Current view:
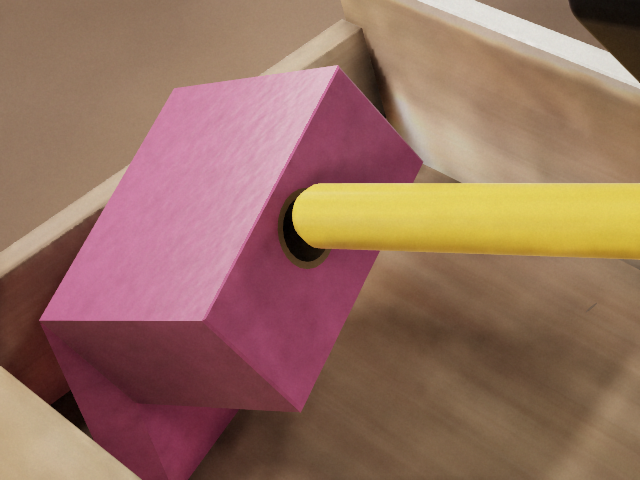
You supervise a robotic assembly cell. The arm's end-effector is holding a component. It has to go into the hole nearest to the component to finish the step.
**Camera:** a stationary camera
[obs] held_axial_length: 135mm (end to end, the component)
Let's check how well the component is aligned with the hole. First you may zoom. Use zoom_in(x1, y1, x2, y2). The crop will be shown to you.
zoom_in(190, 30, 510, 350)
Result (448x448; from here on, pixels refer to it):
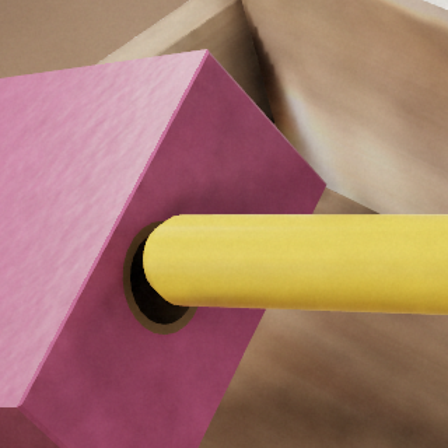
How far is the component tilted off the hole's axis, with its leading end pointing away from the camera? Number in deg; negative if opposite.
-2
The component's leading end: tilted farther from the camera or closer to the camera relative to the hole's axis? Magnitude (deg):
Closer, 2 deg
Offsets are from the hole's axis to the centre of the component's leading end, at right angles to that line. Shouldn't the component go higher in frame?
No
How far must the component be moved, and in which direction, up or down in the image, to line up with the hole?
3.0 mm down
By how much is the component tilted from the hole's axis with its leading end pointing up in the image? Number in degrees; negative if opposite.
3
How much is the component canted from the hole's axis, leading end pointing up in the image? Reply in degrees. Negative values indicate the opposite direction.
3
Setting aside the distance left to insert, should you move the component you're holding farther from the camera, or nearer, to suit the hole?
Farther
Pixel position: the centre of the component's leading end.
[167, 259]
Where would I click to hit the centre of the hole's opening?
[164, 277]
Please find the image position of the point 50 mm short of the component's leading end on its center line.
[411, 261]
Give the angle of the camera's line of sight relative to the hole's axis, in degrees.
44 deg
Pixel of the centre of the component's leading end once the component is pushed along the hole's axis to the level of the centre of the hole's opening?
[138, 261]
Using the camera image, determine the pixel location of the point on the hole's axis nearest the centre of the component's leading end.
[193, 276]
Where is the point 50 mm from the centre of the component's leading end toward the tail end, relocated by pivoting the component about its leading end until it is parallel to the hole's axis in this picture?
[402, 246]
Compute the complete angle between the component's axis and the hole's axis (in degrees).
3 deg
